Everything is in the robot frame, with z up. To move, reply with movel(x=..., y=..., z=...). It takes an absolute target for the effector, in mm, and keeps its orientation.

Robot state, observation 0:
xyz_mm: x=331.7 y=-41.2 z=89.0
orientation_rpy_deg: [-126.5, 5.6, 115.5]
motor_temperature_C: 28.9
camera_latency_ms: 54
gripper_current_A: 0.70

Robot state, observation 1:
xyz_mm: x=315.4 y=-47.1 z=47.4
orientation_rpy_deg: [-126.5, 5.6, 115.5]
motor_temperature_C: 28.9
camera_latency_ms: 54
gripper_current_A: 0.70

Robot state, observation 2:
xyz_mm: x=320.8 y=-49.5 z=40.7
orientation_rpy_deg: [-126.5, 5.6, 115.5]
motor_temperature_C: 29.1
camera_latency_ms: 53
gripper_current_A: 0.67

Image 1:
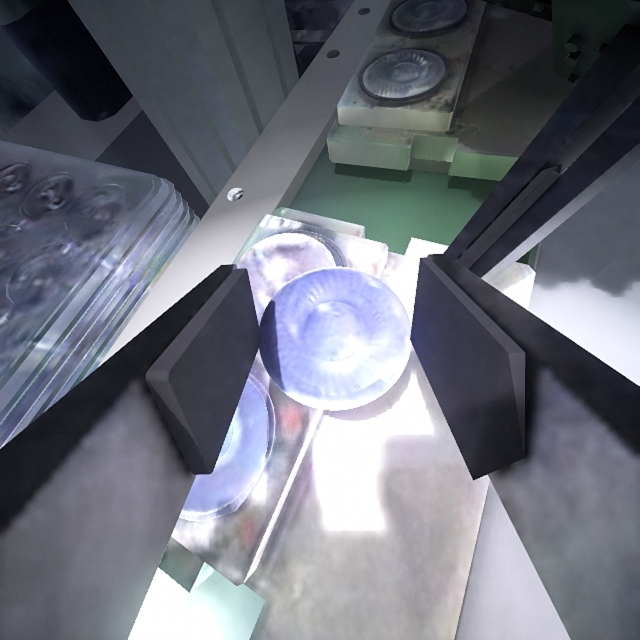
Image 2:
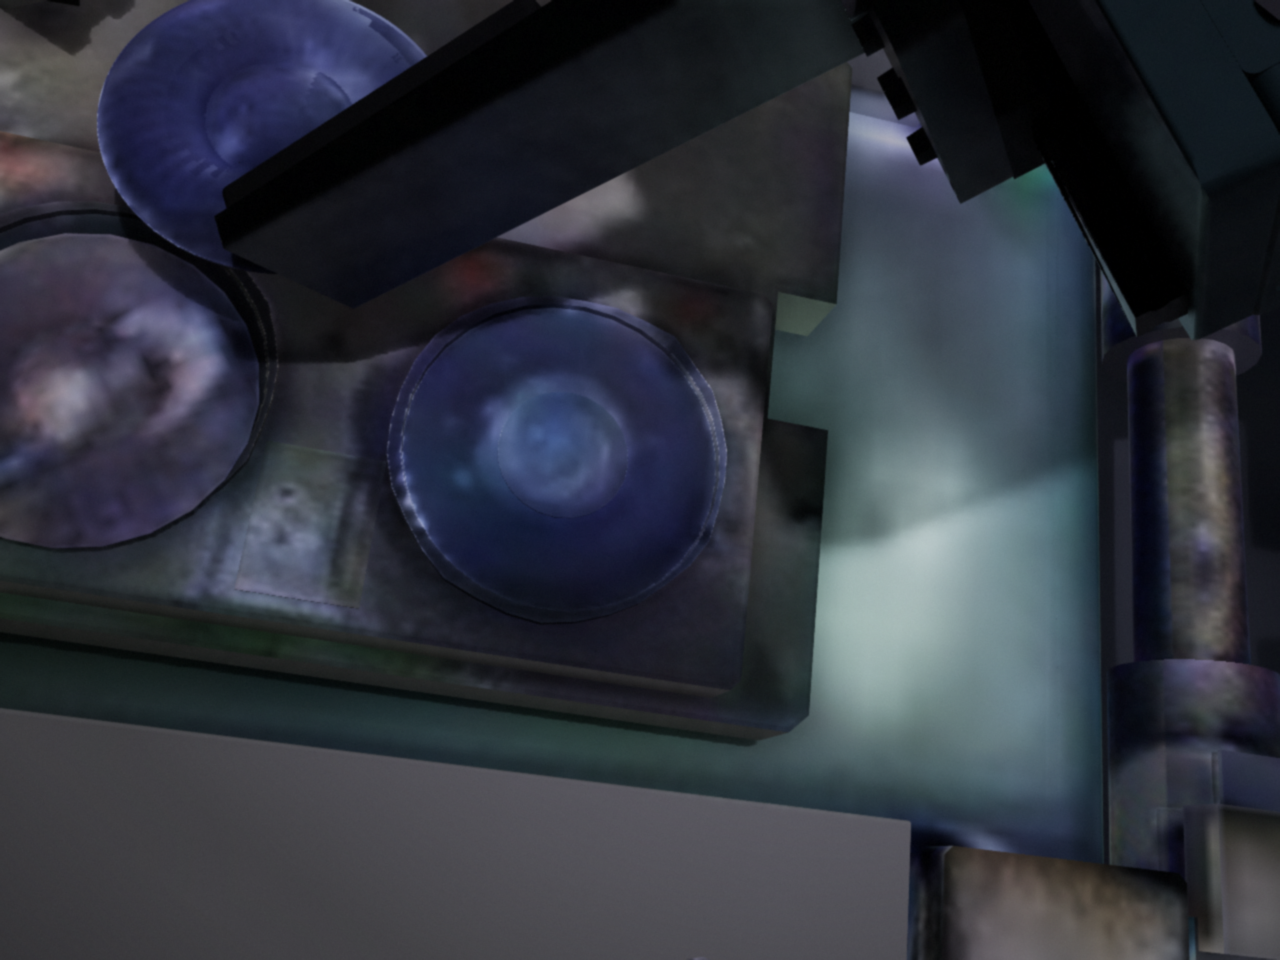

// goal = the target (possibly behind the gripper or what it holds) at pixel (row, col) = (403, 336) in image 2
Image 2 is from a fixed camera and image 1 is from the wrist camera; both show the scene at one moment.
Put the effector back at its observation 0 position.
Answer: movel(x=331.7, y=-41.2, z=89.0)
